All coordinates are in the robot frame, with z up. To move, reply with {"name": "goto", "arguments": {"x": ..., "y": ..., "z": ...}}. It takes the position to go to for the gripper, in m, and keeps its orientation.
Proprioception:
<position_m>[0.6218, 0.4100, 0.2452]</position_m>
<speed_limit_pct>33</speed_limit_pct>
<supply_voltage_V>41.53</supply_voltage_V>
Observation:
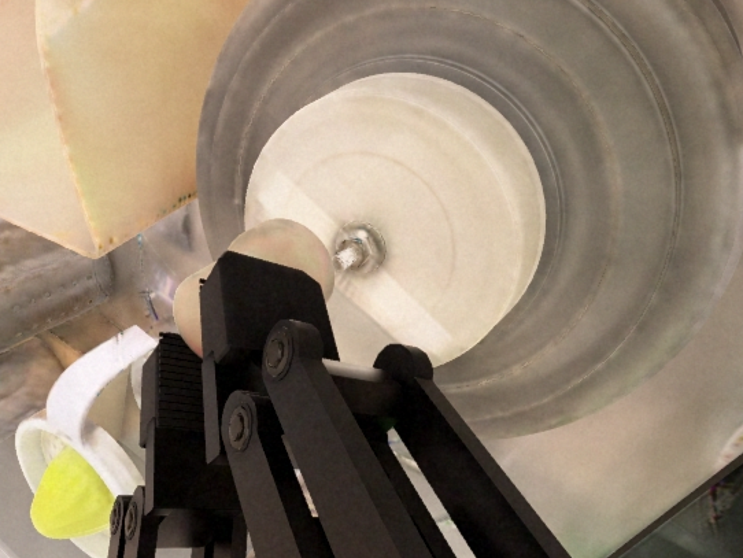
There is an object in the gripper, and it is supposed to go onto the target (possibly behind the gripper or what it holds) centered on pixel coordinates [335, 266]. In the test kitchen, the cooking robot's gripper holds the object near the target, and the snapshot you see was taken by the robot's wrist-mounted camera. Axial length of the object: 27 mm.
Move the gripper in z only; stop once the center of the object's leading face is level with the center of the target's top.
{"name": "goto", "arguments": {"x": 0.6218, "y": 0.4100, "z": 0.2160}}

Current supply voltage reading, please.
41.53 V

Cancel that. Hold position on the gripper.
{"name": "goto", "arguments": {"x": 0.6218, "y": 0.4100, "z": 0.2452}}
